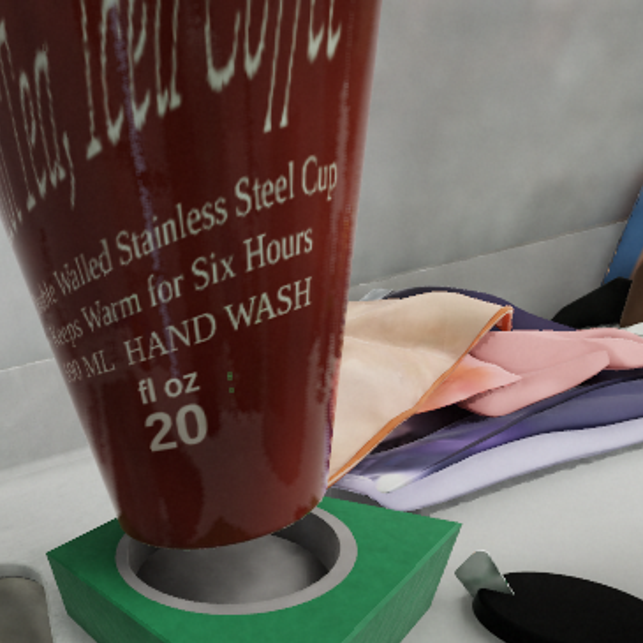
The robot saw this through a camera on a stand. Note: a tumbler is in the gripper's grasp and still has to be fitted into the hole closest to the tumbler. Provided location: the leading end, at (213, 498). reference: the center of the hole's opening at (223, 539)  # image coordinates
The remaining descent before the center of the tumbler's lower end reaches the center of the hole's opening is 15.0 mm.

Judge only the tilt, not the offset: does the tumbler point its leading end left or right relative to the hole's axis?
right

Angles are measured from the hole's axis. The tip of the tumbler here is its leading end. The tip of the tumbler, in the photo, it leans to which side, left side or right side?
right

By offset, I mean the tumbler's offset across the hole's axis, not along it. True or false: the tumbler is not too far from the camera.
False

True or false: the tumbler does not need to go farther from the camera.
True
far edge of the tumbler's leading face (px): (212, 465)
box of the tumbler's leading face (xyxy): [120, 460, 326, 552]
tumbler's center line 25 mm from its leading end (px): (202, 427)
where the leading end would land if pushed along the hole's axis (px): (214, 535)
